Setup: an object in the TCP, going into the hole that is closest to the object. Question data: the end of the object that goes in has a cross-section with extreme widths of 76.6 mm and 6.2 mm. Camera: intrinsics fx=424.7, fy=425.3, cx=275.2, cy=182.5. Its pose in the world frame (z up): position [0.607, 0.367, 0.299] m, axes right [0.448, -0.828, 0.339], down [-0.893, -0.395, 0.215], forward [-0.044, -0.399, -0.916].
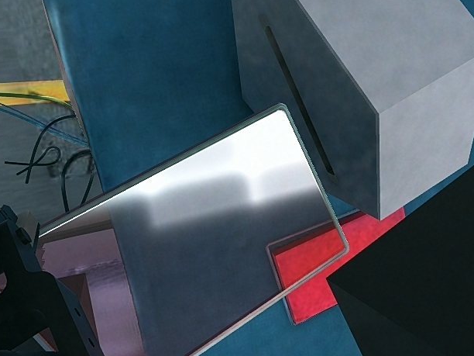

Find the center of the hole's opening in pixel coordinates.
[301, 105]
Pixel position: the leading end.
[318, 178]
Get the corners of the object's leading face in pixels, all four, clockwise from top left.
[280, 100], [285, 101], [352, 248], [345, 243]
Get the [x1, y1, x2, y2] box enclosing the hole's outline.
[263, 25, 335, 176]
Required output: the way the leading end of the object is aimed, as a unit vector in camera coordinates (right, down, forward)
[0.84, -0.50, 0.19]
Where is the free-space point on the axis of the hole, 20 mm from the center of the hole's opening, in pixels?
[266, 125]
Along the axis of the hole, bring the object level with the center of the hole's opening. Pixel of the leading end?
[350, 159]
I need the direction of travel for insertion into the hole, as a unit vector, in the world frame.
[0.82, -0.57, 0.00]
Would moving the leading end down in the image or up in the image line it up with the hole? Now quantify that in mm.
32.7 mm up
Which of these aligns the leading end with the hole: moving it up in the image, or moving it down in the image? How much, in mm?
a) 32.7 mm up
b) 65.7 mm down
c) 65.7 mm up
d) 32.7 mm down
a
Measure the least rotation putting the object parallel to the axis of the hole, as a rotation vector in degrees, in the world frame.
[0, 0, 0]
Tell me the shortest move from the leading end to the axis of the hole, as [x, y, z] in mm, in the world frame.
[14.1, 20.1, -29.9]
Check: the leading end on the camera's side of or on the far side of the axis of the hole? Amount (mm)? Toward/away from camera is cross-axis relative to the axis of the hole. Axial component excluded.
20.7 mm to the camera's side
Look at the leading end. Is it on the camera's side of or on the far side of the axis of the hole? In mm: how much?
20.7 mm to the camera's side
